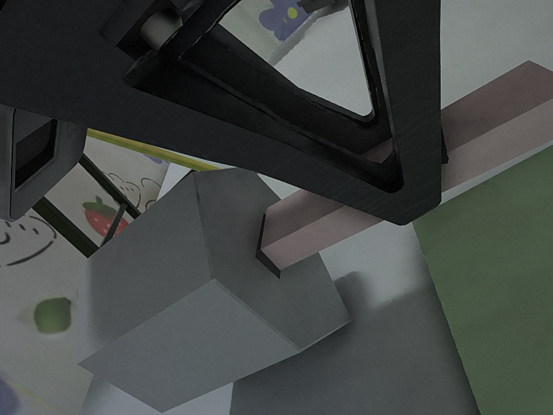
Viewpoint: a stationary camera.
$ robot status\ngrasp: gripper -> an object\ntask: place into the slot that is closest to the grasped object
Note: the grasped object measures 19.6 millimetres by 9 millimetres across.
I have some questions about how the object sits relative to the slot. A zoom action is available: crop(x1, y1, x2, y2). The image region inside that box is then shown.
crop(170, 30, 490, 350)
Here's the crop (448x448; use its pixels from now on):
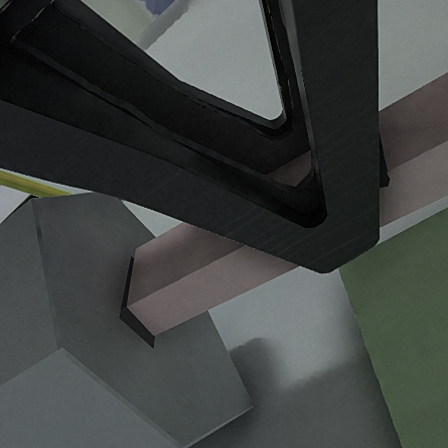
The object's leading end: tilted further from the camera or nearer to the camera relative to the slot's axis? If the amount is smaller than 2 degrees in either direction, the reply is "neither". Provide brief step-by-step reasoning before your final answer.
If it were straight, the object would be seen about 62° from end-on
It's seen about 65° from end-on
Its back end leans 65 - 62 = 3° further from the camera, so its leading end points nearer to the camera
=> Nearer
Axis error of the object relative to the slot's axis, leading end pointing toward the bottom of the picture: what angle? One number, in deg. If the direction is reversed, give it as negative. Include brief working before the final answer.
Leading end at (144, 290)
50 mm back along its center line: (376, 167)
If it were straight, that would be at (366, 150)
The difference has a component of 20.8 px toward the bottom of the picture
At about 5.89 px/mm, that's 20.8 / 5.89 = 3.5 mm
Its back end leans asin(3.5 / 50) = 4° that way, so its leading end points toward the top of the picture
=> -4
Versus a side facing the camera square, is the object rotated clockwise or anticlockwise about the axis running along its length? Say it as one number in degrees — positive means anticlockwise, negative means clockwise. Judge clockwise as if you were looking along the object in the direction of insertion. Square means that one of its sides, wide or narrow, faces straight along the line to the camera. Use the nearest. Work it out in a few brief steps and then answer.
Across its leading end, its midline runs from (131, 275) to (156, 304)
Square to the camera, that would run from (134, 271) to (154, 309)
So it's rolled about 31° anticlockwise
=> 31
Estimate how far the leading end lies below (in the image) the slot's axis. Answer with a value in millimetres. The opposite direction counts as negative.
-1.4
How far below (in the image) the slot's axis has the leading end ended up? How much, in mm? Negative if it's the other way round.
-1.4
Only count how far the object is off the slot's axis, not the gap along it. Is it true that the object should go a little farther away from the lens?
Yes
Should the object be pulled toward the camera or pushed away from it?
pushed
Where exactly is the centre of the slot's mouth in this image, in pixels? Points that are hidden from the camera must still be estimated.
(141, 299)
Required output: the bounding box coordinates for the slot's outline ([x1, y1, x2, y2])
[119, 255, 160, 349]
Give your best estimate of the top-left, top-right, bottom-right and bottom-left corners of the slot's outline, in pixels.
(130, 255), (160, 284), (153, 349), (119, 317)
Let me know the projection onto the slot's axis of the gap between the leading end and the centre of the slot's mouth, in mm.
2.3
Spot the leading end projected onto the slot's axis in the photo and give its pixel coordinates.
(149, 294)
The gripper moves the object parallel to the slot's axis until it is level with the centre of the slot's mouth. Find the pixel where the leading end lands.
(136, 295)
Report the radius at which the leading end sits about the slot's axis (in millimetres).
1.8
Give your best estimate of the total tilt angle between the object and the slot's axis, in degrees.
5
